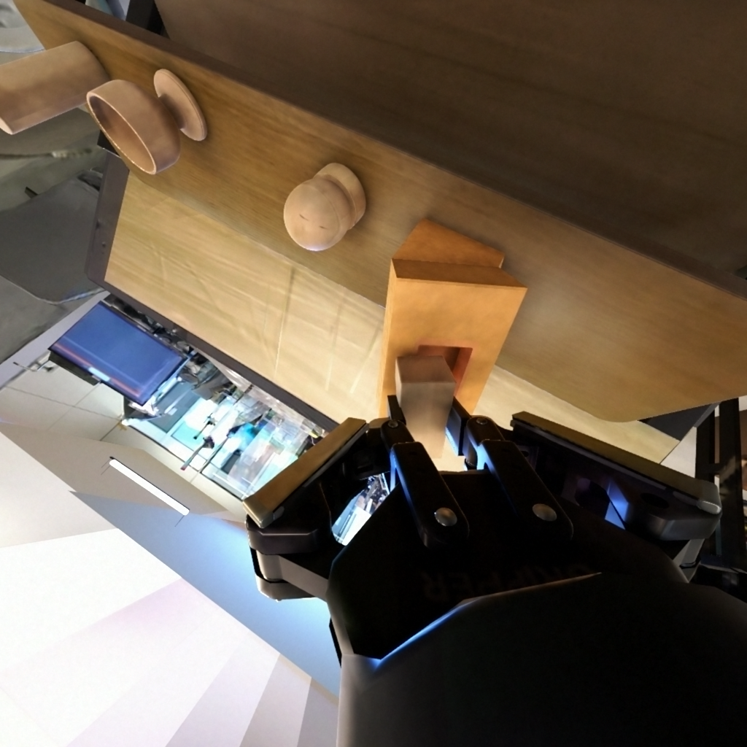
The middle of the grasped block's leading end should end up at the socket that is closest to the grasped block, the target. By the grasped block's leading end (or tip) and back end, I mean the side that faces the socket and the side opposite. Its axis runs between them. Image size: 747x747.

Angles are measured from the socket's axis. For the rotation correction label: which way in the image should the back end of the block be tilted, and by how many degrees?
Left, 2°
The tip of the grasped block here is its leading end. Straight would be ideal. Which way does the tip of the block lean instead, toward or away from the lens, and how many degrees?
Away from the lens, 4°
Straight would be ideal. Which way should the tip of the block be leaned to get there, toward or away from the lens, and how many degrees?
Toward the lens, 4°
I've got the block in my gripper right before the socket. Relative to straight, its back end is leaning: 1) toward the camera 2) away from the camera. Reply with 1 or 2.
1
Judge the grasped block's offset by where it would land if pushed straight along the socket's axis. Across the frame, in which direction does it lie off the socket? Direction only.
left
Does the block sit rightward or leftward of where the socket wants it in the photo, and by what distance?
Leftward, 13.6 mm
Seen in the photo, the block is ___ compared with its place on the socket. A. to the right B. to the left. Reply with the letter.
B
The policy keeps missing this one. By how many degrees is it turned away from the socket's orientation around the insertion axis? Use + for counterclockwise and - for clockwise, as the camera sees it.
5°
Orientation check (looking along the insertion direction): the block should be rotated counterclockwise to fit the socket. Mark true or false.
False
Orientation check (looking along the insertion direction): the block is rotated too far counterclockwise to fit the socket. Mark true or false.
True
